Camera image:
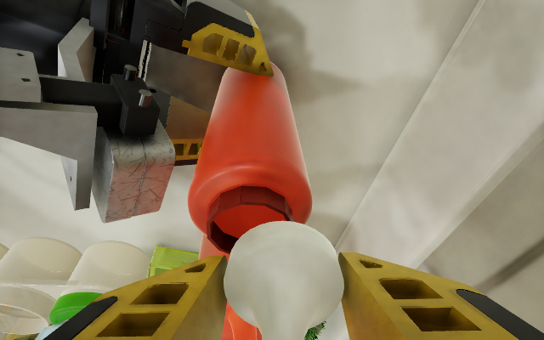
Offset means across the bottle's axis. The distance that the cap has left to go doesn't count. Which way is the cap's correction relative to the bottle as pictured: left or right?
Left
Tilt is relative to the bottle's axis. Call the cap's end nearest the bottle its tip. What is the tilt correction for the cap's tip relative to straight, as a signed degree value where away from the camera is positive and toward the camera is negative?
-18°
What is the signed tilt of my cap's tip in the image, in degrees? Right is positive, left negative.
5°
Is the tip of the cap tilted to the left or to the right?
The tip is tilted to the right.
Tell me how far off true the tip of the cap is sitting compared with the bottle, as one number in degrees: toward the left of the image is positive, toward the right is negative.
-5°
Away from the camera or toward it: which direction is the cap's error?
Away from the camera.
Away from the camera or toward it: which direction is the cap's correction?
Toward the camera.
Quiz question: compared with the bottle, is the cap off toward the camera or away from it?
Away from it
